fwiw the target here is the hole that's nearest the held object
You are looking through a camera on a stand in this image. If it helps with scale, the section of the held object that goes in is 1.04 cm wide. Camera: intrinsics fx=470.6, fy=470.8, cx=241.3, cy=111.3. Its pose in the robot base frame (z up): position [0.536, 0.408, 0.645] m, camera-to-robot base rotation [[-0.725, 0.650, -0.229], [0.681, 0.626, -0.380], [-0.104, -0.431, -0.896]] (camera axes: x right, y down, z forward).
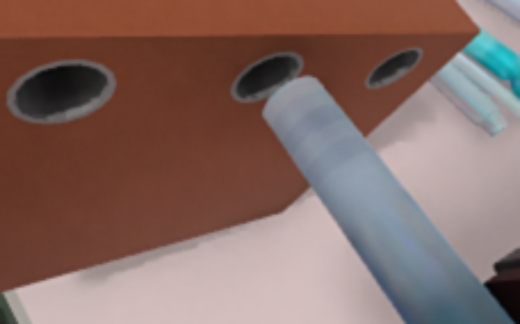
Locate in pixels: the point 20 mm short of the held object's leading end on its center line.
x=366, y=200
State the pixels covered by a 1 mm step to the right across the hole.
5.9
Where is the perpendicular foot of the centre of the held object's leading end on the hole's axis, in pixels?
x=283, y=108
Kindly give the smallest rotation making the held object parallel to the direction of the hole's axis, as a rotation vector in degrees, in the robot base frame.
[-5, 2, -6]
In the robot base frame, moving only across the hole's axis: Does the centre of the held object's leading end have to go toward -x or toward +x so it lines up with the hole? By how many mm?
1 mm +x
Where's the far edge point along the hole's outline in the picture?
x=275, y=91
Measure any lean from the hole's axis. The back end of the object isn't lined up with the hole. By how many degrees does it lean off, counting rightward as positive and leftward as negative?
+7°
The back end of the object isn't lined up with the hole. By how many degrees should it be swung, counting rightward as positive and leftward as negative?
-7°
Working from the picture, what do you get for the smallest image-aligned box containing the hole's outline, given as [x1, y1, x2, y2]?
[235, 55, 298, 99]
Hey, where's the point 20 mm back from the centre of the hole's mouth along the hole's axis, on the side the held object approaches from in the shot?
x=322, y=180
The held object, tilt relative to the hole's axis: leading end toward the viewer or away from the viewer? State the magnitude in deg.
4 degrees away
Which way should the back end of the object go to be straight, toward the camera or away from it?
Away from the camera, by 4°.
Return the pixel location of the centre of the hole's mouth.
x=267, y=78
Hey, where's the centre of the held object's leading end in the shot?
x=291, y=100
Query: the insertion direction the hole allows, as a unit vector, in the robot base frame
[-0.34, -0.94, 0.00]
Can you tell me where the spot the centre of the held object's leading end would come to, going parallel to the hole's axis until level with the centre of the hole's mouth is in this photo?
x=274, y=69
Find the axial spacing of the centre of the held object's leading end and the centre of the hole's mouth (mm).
6
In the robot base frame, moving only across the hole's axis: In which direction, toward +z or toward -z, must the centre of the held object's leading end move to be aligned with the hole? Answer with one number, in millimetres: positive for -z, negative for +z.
2
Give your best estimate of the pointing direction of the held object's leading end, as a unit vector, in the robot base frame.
[-0.24, -0.97, -0.09]
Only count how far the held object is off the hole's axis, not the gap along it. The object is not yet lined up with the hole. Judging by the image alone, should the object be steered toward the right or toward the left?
Toward the left
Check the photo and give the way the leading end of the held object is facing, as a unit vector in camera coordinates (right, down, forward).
[-0.48, -0.72, 0.50]
